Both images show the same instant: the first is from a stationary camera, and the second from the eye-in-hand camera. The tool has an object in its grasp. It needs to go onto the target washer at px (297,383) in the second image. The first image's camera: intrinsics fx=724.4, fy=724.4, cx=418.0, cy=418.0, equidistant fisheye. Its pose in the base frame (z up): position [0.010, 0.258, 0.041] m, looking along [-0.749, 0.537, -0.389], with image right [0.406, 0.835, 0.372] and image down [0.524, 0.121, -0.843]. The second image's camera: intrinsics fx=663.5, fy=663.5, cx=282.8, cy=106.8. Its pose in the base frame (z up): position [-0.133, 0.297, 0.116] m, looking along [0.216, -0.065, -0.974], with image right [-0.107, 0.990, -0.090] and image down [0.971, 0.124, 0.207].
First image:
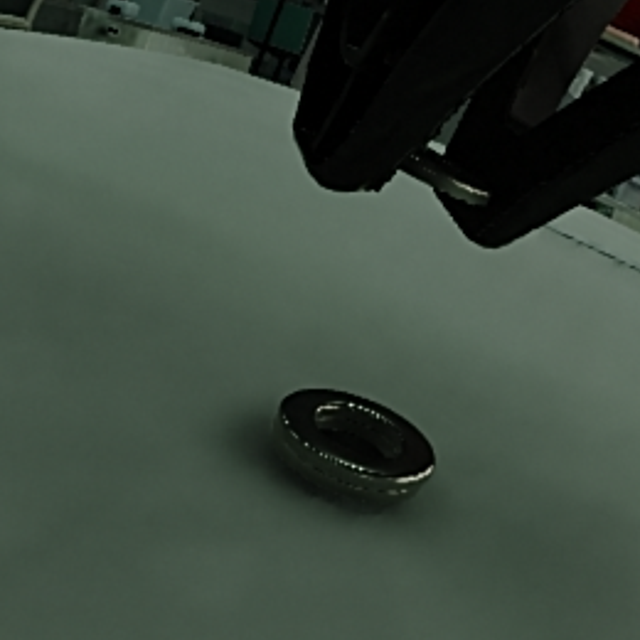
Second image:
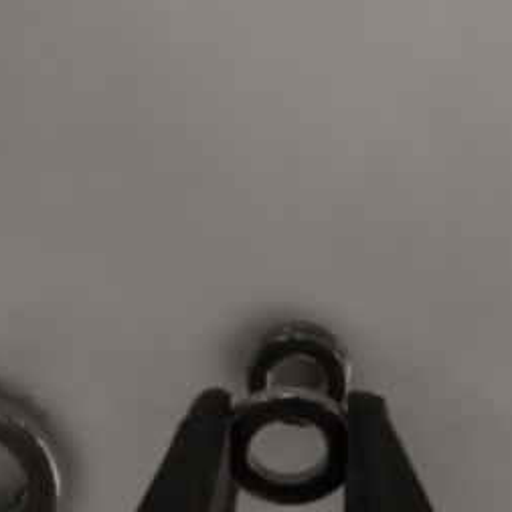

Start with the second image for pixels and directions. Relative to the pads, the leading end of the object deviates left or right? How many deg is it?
Can't tell exactly from this view: somewhere between 19° left and 15° right. I'd look again from closer, or from another side.
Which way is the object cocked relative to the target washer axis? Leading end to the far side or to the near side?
near side
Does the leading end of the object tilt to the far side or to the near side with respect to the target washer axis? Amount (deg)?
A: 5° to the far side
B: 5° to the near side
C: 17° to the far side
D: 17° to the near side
B
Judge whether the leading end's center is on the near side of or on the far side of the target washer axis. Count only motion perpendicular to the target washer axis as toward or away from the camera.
near side
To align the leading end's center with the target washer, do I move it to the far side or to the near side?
far side
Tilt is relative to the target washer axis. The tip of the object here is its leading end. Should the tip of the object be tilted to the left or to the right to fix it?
The tip should be tilted to the right.
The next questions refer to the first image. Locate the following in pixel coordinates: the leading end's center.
(412,164)
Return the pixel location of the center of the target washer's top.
(359,428)
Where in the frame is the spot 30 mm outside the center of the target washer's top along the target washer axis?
(459,187)
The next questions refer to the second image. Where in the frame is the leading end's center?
(288,442)
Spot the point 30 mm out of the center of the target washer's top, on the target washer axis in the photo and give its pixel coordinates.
(282,510)
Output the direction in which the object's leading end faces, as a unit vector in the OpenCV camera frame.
[0.01, -0.31, 0.95]
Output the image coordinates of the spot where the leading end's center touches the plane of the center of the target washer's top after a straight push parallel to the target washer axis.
(301,330)
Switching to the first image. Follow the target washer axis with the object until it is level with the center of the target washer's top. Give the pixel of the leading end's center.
(327,382)
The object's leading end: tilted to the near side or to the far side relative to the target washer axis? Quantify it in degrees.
far side, 2°
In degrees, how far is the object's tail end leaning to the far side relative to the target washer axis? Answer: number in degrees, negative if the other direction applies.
-2
